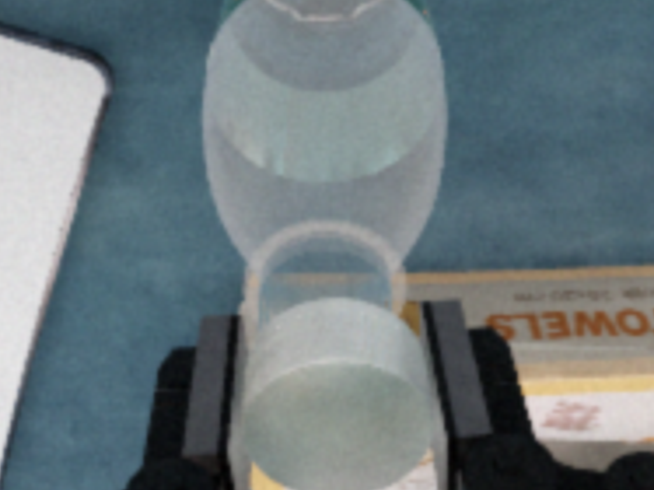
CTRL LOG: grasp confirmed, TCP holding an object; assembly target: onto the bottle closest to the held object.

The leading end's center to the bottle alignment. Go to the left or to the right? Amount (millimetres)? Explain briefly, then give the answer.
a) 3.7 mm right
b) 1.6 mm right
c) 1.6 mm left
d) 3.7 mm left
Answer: Leading end at [335, 368], bottle at [326, 349]
Gap along the axis ≈ 7.2 mm
Pushed straight on, it lands at [335, 341]
Its miss has a component of 9.1 px to the right
Scale that way ≈ 5.64 px/mm
Offset = 9.1 / 5.64 = 1.6 mm
Answer: c

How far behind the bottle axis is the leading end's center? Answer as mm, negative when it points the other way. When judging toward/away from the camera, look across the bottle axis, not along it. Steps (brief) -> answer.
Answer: Leading end at [335, 368], bottle at [326, 349]
Gap along the axis ≈ 7.2 mm
Pushed straight on, it lands at [335, 341]
Its miss has a component of 7.9 px toward the viewer
Scale that way ≈ 4.3 px/mm
Offset = 7.9 / 4.3 = 1.8 mm
Answer: -1.8

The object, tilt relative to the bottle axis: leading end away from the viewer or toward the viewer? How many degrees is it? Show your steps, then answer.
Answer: Leading end at [335, 368]
10 mm back along its center line: [337, 408]
If it were straight, that would be at [336, 409]
The difference has a component of 0.9 px toward the viewer
At about 4.39 px/mm, that's 0.9 / 4.39 = 0.2 mm
Its rear end leans asin(0.2 / 10) = 1° that way, so its leading end points away from the viewer
Answer: Away, 1 deg

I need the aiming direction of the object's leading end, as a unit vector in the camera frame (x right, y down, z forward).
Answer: [-0.07, -0.61, 0.79]

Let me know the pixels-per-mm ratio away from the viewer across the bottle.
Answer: 4.3
